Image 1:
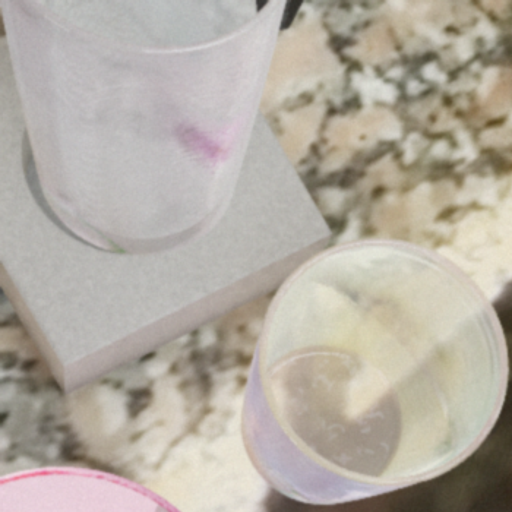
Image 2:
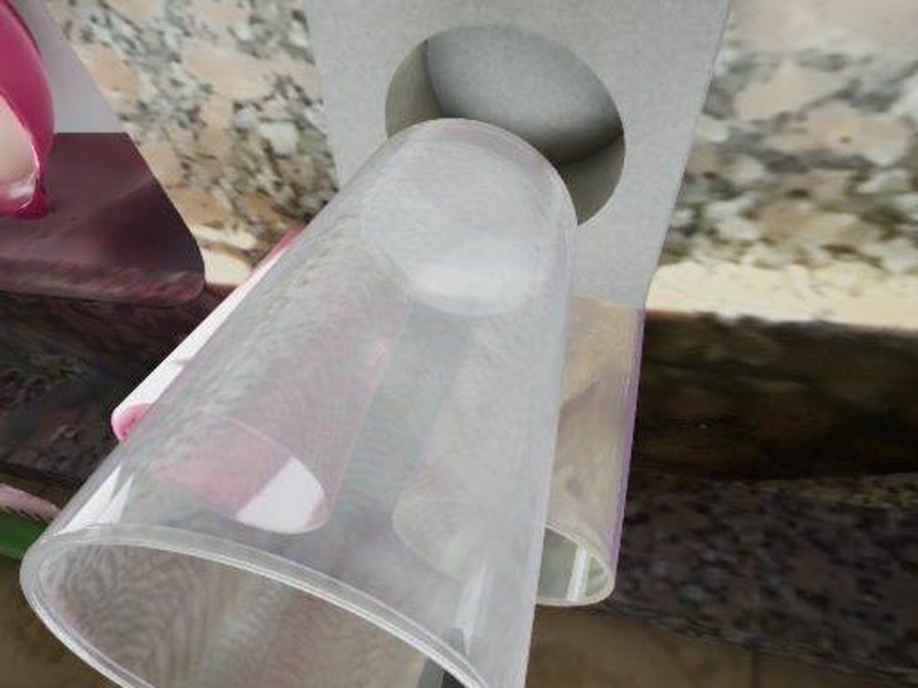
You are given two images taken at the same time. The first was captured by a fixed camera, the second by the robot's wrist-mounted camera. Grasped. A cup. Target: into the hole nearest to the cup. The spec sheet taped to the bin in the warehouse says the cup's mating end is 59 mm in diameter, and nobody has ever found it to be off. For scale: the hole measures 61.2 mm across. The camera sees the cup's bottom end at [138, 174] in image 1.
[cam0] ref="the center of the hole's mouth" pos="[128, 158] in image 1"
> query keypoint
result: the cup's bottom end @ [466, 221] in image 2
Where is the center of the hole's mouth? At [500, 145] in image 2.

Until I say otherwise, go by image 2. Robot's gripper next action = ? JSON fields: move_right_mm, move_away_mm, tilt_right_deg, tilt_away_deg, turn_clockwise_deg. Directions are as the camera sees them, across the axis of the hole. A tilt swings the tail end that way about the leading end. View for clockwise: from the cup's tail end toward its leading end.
{"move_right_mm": -0.3, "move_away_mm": -11.3, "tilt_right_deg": 0, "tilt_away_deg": 10, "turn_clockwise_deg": 0}
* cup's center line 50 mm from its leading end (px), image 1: [141, 80]
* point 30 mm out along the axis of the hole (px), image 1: [131, 122]
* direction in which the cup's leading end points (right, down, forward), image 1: [-0.29, 0.33, 0.90]
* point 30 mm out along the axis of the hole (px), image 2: [464, 224]
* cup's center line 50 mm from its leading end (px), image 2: [406, 358]
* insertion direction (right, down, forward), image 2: [0.30, -0.75, 0.58]
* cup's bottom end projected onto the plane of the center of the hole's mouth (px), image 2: [486, 177]
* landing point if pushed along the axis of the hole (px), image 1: [135, 193]

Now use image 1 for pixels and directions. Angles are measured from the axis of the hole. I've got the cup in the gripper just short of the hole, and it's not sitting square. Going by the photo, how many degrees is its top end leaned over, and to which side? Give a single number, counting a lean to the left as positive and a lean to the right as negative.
2°

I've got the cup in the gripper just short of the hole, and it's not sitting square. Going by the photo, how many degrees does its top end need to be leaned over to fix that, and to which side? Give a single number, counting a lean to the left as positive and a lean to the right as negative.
-2°
